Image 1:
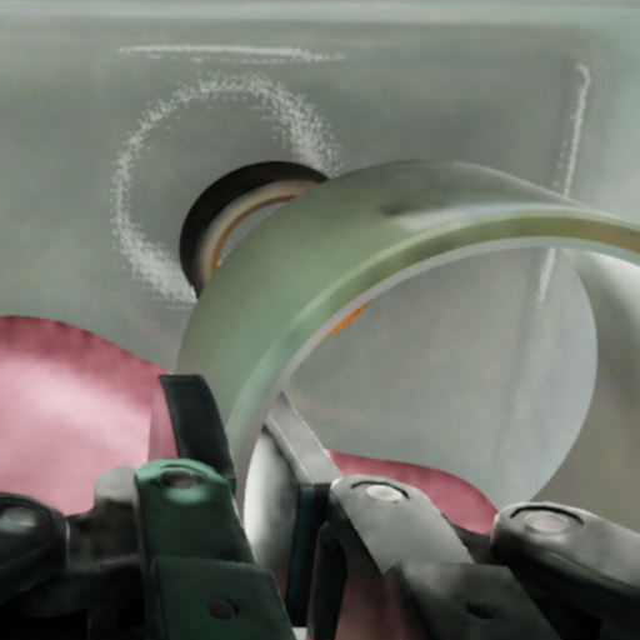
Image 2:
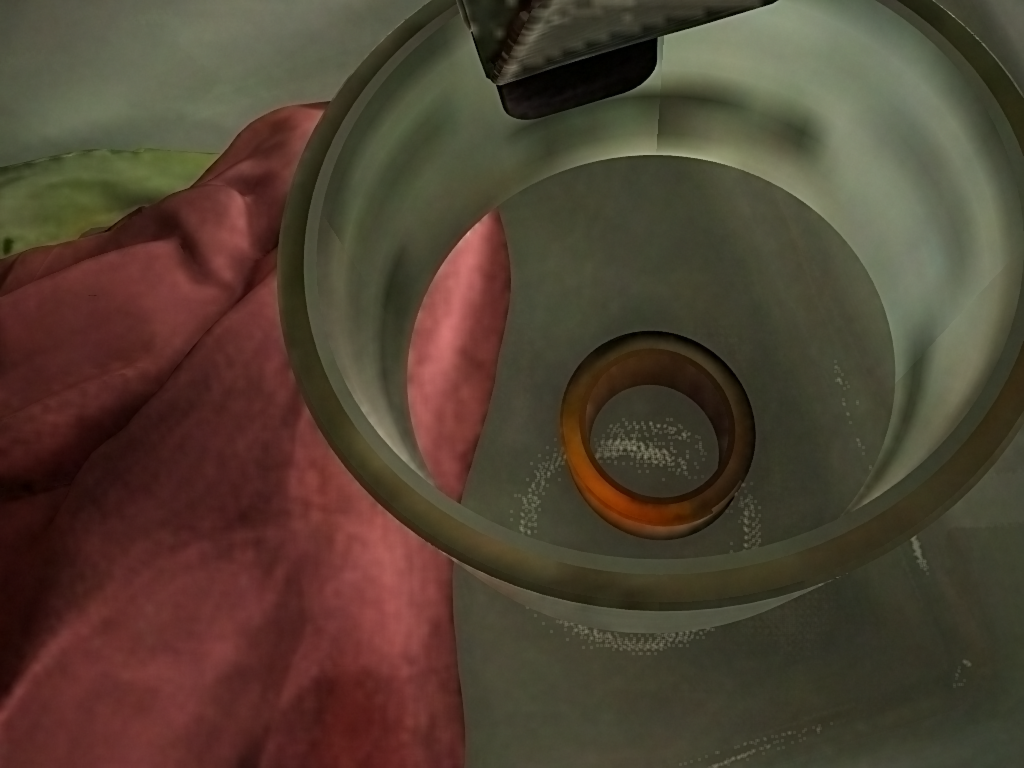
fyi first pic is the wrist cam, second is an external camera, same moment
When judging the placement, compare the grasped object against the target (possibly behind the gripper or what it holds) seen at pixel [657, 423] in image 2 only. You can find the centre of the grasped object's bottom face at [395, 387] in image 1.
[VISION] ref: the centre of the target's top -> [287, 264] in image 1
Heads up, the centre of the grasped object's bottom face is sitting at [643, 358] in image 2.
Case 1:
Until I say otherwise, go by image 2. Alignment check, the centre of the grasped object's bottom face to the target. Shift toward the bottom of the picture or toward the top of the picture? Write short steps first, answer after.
Leading end at [643, 358], target at [657, 423]
Gap along the axis ≈ 65.5 mm
Pushed straight on, it lands at [639, 454]
Its miss has a component of 30.2 px toward the bottom of the picture
Scale that way ≈ 4.21 px/mm
Offset = 30.2 / 4.21 = 7.2 mm
Answer: Up
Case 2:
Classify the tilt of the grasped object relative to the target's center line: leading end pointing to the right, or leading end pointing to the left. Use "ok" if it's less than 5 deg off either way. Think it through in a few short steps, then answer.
Leading end at [643, 358]
30 mm back along its center line: [649, 278]
If it were straight, that would be at [646, 279]
The difference has a component of 2.5 px to the right
At about 7.94 px/mm, that's 2.5 / 7.94 = 0.3 mm
Its rear end leans asin(0.3 / 30) = 1° that way, so its leading end points to the left
Answer: ok
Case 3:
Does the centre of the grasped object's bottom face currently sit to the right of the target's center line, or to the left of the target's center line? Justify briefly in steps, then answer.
Leading end at [643, 358], target at [657, 423]
Gap along the axis ≈ 65.5 mm
Pushed straight on, it lands at [639, 454]
Its miss has a component of 19.9 px to the left
Scale that way ≈ 4.38 px/mm
Offset = 19.9 / 4.38 = 4.5 mm
Answer: Left
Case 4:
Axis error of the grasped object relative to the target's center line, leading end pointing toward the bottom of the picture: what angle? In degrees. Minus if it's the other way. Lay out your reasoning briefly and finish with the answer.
Leading end at [643, 358]
30 mm back along its center line: [649, 278]
If it were straight, that would be at [646, 279]
The difference has a component of 1.3 px toward the top of the picture
At about 7.17 px/mm, that's 1.3 / 7.17 = 0.2 mm
Its rear end leans asin(0.2 / 30) = 0° that way
Answer: 0
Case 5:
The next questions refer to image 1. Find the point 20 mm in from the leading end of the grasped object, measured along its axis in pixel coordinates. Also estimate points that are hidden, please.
[433, 429]
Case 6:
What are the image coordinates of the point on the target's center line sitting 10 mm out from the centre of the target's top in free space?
[297, 275]
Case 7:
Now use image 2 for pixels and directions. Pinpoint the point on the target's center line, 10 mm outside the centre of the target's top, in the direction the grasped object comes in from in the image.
[659, 411]
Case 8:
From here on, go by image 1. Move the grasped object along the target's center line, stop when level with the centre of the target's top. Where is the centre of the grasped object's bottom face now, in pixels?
[307, 289]
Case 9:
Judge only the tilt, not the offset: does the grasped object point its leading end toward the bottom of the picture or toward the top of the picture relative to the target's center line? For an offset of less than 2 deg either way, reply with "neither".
neither
